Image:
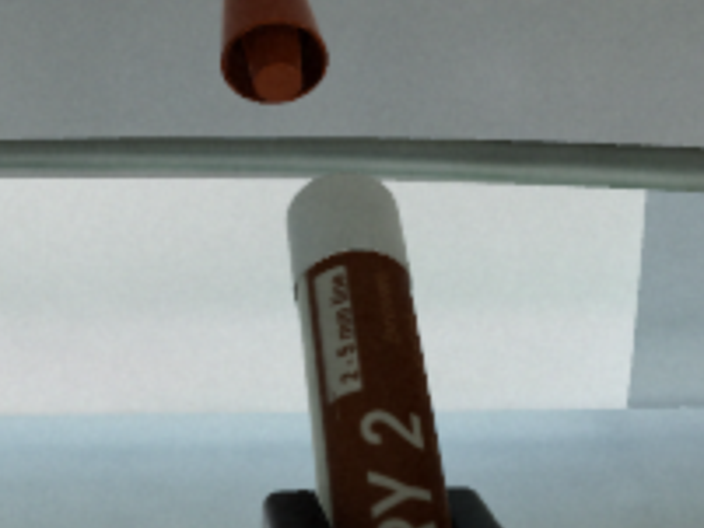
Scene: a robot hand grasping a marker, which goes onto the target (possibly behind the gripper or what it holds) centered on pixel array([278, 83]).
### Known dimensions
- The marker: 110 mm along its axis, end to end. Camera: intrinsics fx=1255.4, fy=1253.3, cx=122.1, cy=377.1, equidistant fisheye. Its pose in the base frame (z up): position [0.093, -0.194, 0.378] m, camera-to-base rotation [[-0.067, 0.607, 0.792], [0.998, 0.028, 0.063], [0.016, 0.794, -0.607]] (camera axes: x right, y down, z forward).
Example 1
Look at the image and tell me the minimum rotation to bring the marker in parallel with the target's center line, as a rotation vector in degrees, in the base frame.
[-1, 0, 0]
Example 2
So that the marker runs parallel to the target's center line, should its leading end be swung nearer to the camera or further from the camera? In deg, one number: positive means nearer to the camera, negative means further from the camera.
1
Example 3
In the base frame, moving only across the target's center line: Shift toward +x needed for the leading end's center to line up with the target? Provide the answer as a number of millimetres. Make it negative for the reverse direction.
-2
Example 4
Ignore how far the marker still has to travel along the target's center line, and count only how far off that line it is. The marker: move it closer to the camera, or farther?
Closer
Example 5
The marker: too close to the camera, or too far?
Too far
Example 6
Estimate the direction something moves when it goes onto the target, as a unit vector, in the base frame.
[0.00, 0.00, -1.00]
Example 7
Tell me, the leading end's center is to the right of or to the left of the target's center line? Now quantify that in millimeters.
6 mm right
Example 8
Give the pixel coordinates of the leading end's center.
[341, 210]
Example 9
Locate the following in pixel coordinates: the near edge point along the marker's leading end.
[334, 169]
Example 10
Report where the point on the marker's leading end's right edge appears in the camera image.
[397, 202]
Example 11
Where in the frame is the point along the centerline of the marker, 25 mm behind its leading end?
[360, 333]
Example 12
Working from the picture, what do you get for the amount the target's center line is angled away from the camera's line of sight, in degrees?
40
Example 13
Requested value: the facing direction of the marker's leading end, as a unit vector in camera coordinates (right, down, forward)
[0.00, -0.79, 0.61]
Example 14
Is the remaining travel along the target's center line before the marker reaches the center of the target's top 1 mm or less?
No
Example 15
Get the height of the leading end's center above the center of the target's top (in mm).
29
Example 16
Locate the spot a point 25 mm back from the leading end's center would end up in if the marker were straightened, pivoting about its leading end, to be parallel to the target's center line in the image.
[363, 334]
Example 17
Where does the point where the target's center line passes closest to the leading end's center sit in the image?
[297, 200]
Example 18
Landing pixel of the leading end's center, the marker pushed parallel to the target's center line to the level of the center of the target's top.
[318, 93]
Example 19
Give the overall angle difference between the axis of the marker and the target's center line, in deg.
1
